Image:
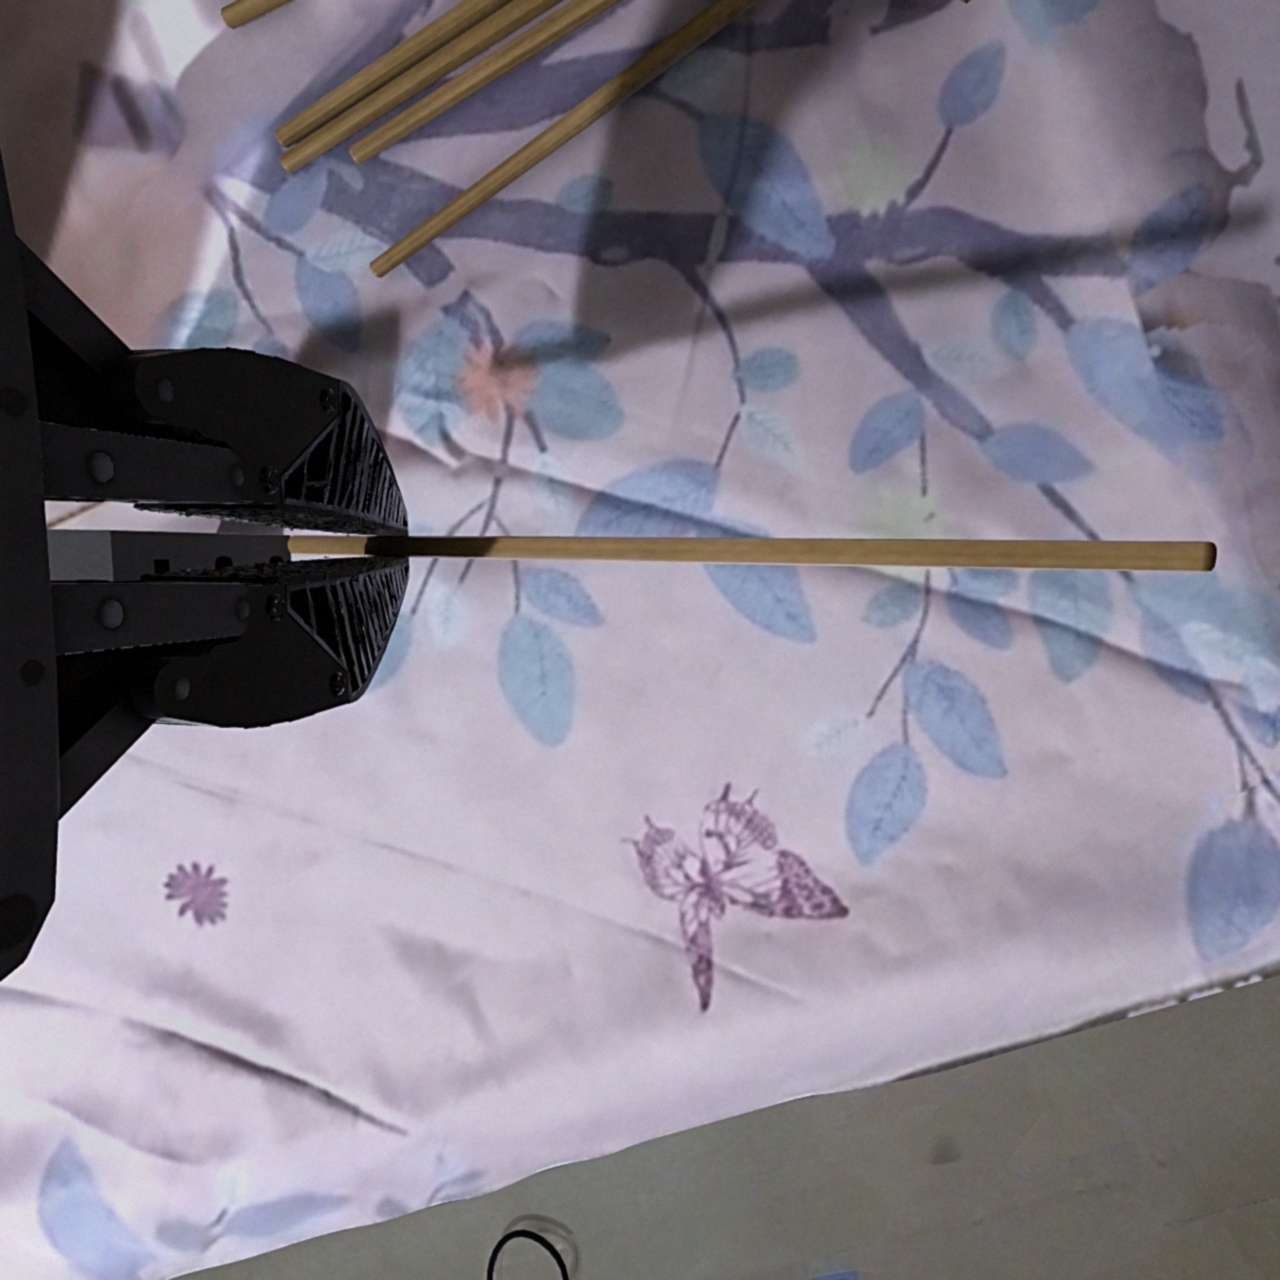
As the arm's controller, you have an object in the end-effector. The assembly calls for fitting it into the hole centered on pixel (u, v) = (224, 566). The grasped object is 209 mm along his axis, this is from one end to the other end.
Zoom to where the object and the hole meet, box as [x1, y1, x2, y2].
[120, 380, 410, 670]
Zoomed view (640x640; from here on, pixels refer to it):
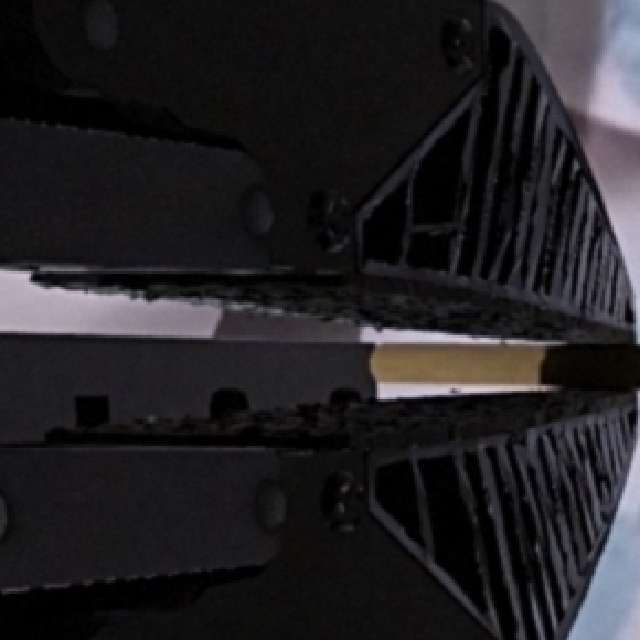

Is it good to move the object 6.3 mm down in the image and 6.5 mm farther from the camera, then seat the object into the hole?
No. Swing the object's back end 3° closer to the camera, pivoting on its leading end. Then make that move, and slide it straight in.
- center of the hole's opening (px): (229, 411)
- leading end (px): (380, 364)
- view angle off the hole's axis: 43°
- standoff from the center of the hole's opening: 30.9 mm
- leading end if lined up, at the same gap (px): (421, 417)
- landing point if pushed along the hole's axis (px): (185, 360)
